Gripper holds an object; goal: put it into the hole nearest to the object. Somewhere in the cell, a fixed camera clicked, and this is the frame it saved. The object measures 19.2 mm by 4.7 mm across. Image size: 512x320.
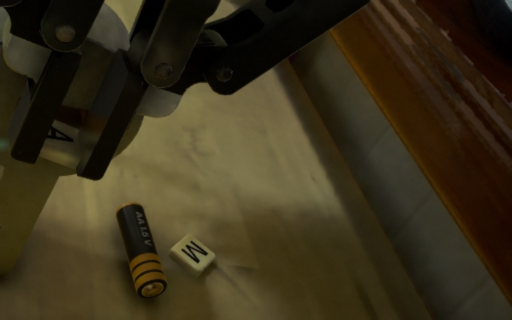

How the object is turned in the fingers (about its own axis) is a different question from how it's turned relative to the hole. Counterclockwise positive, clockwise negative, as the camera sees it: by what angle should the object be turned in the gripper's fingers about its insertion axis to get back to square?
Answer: 6.0°
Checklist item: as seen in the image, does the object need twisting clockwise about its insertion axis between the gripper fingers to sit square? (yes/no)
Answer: No
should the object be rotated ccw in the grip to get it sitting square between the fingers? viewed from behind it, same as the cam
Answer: yes
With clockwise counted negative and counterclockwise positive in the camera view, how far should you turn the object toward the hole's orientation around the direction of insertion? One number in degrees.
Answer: +11.1°
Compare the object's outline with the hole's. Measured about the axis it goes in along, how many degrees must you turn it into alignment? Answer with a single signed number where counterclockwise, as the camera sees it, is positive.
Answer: +11.1 degrees
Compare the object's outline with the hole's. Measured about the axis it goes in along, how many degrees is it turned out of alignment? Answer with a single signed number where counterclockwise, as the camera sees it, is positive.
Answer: -11.1 degrees
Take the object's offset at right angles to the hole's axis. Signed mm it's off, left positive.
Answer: 0.7 mm
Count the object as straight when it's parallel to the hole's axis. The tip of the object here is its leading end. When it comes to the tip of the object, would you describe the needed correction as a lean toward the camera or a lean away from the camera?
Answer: Toward
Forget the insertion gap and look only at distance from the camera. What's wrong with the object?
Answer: Too far from the camera.
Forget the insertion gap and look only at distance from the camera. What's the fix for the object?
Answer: Move it toward the camera.
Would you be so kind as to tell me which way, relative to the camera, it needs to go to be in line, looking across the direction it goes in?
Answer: Toward the camera
